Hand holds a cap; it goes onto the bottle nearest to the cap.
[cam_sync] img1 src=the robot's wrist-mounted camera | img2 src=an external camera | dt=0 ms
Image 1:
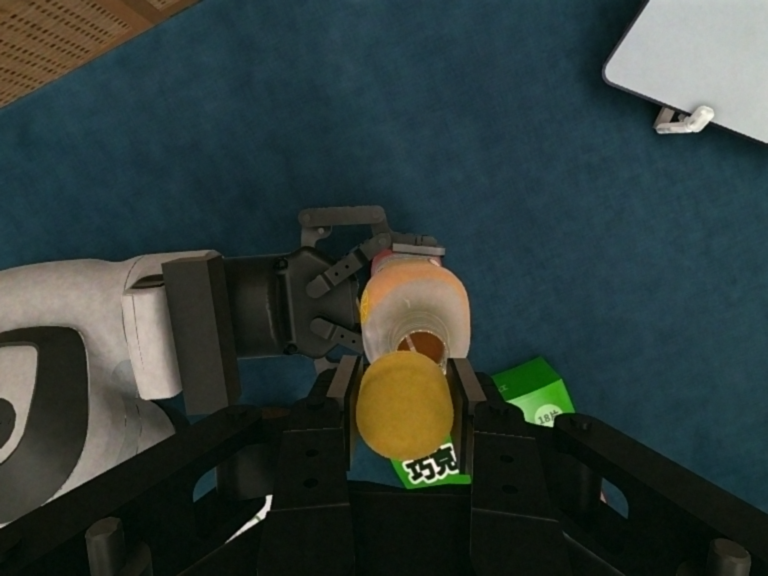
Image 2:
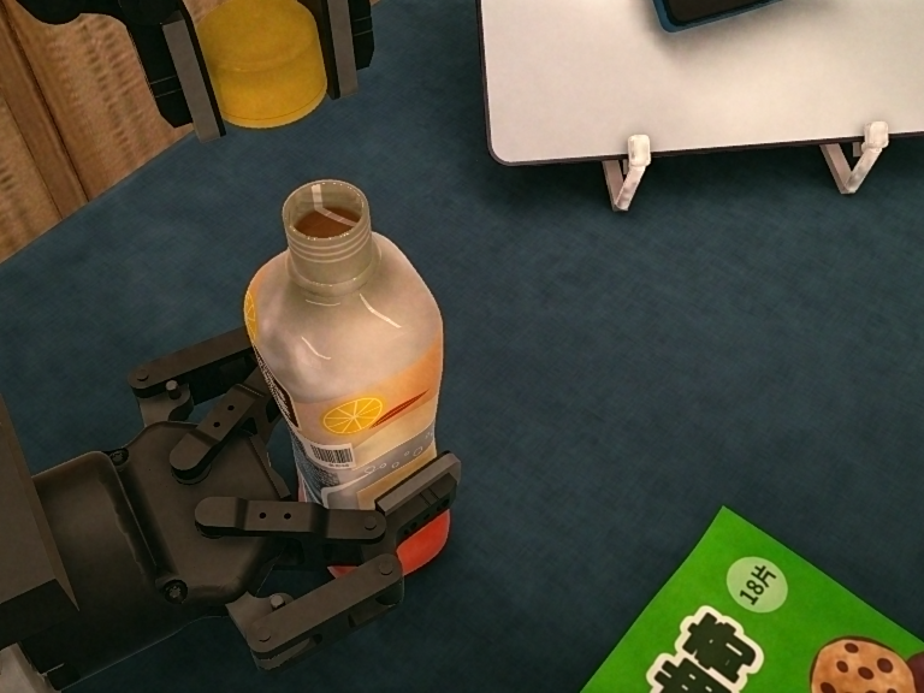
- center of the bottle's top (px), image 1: [421, 356]
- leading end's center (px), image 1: [404, 392]
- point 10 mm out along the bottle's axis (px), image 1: [423, 364]
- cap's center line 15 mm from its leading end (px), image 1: [404, 412]
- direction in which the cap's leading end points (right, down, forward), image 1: [0.04, -0.18, 0.98]
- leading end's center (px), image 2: [268, 89]
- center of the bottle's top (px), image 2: [325, 209]
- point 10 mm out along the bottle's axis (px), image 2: [321, 185]
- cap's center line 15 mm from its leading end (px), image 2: [257, 40]
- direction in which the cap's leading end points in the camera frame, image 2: [0.03, 0.60, 0.80]
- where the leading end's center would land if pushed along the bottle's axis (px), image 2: [292, 211]
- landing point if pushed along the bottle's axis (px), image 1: [401, 348]

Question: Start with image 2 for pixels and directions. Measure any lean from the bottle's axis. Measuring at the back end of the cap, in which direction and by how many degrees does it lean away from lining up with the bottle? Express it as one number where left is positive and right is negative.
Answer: +2°

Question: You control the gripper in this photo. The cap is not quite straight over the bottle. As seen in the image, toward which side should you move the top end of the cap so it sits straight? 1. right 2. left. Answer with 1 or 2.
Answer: 1

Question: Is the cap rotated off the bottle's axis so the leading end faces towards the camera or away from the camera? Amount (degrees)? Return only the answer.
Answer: towards, 1 deg

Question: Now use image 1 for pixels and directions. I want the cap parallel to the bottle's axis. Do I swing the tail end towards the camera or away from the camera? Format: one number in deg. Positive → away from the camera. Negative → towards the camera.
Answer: 2

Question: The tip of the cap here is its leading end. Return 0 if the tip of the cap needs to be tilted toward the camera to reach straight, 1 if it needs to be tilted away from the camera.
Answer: 0
